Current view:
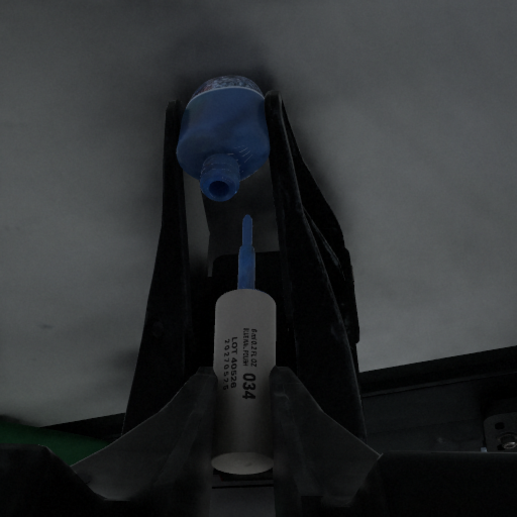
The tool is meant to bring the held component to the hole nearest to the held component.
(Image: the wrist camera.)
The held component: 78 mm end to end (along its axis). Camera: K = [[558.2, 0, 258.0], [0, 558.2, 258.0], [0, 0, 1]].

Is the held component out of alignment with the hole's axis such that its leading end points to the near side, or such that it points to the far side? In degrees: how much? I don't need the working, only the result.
Near side, 4°
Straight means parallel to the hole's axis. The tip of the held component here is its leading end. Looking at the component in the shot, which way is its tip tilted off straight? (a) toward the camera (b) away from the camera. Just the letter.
a
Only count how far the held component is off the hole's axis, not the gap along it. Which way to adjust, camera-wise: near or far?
Near.
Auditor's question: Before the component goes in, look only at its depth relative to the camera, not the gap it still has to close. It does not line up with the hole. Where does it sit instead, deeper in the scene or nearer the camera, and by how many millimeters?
Deeper in the scene, 5.5 mm
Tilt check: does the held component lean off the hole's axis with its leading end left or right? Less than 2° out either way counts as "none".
none
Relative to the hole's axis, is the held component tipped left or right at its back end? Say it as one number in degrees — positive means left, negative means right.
0
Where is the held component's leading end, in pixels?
(247, 216)
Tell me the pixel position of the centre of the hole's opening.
(219, 189)
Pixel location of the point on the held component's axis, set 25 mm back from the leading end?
(246, 279)
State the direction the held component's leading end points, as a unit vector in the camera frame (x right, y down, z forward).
[0.00, -0.77, 0.63]
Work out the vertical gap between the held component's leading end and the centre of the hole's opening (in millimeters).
5.8 mm
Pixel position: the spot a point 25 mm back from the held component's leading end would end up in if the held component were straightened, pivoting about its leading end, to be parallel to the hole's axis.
(246, 275)
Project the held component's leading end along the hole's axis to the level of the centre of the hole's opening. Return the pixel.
(248, 203)
